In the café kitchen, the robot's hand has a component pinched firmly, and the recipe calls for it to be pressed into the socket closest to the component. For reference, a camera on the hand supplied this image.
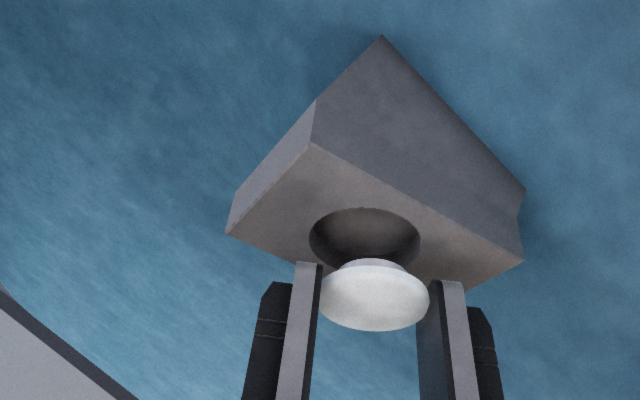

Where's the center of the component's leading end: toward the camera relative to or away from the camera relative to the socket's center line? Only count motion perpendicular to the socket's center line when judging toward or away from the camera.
away
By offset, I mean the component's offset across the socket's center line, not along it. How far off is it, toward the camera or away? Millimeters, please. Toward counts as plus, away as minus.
-2 mm
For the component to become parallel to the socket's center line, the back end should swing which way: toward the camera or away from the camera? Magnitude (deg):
1° toward
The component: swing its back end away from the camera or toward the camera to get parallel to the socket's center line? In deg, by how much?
1° toward
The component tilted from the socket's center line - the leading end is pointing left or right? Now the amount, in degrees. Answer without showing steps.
0°
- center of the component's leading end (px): (372, 278)
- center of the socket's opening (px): (364, 243)
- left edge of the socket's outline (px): (308, 241)
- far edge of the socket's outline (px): (363, 274)
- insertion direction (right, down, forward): [0.09, -0.75, 0.65]
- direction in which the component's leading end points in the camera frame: [0.09, -0.77, 0.63]
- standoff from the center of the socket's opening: 10 mm
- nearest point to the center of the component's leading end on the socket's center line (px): (363, 273)
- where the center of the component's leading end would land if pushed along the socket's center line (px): (373, 248)
